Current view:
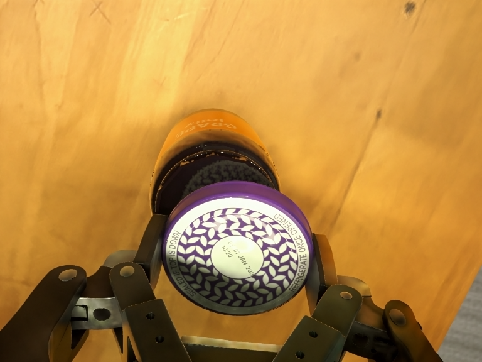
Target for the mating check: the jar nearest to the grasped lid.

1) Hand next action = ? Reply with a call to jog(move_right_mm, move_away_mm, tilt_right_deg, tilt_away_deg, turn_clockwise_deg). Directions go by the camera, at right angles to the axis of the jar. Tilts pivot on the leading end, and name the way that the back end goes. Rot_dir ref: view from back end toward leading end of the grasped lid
jog(-7.4, -9.3, 8, -10, 0)
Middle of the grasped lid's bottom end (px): (237, 246)
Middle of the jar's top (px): (217, 216)
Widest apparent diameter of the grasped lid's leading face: 150 px
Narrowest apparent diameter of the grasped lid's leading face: 122 px
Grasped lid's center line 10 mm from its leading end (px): (236, 260)
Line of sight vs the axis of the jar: 21 degrees
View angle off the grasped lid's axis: 36 degrees
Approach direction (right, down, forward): [-0.08, -0.29, 0.95]
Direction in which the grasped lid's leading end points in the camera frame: [0.04, -0.46, 0.89]
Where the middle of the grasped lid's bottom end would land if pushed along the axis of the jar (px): (235, 232)
